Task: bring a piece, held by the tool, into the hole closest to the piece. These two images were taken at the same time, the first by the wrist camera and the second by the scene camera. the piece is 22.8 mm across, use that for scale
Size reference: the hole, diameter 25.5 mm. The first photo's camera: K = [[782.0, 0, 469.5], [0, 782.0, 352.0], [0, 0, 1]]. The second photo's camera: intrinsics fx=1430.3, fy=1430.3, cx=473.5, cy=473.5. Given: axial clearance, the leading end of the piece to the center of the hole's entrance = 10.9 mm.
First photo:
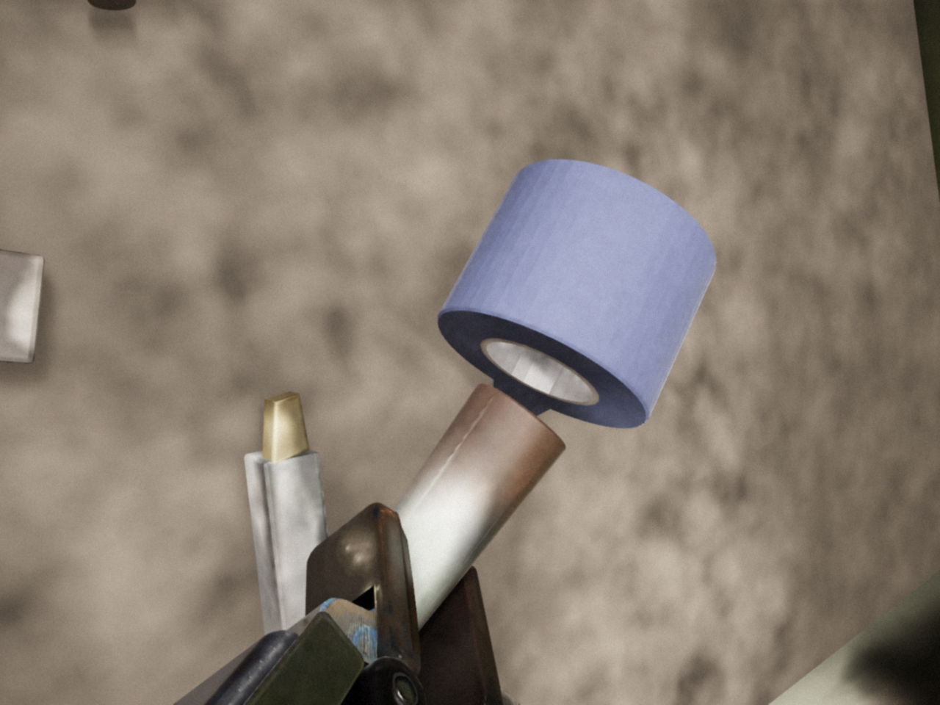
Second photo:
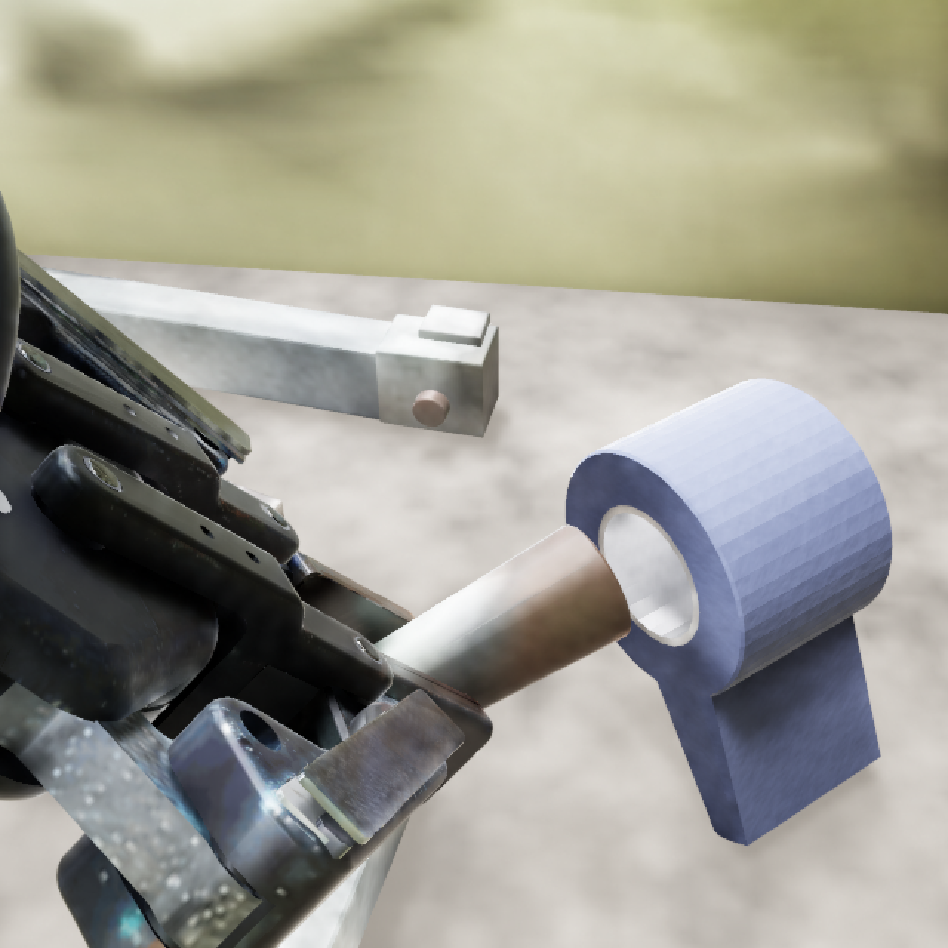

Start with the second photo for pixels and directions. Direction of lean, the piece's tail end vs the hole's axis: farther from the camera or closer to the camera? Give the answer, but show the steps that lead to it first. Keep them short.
If it were straight, the piece would be seen about 62° from end-on
It's seen about 73° from end-on
Its tail end leans 73 - 62 = 11° farther from the camera, so its leading end points closer to the camera
=> Farther

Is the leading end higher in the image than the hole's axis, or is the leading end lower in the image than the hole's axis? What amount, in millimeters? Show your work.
Leading end at (597, 579), hole at (647, 576)
Gap along the axis ≈ 10.9 mm
Pushed straight in, it lands at (642, 555)
Its miss has a component of 20.2 px up in the image
Scale that way ≈ 5.41 px/mm
Offset = 20.2 / 5.41 = 3.7 mm
=> 3.7 mm higher

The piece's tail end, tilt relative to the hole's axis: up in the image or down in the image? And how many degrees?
2 degrees down

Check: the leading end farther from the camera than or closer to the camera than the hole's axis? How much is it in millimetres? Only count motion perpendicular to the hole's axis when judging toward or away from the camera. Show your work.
The second photo: leading end at (597, 579), hole at (647, 576)
The first photo: leading end at (522, 414), hole at (538, 372)
Let g be the gap along the axis, d the offset away from the second photo's camera, and s the offset downward in the second photo
s ≈ -3.7 mm
In the second photo it looks 8.3 mm out along the axis: 0.86 g + 0.5 d = 8.3
In the first photo it looks 0.9 mm across the axis (right is positive): -0.95 d + 0.32 s = 0.9
Solving: g = 10.9 mm, d = -2.2 mm
=> 2.2 mm closer
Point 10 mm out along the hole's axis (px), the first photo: (518, 412)
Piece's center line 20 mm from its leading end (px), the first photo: (464, 492)
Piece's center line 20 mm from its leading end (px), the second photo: (504, 632)
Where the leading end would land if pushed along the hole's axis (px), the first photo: (545, 369)

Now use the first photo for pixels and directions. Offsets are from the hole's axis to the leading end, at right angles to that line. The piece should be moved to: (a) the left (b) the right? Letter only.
a
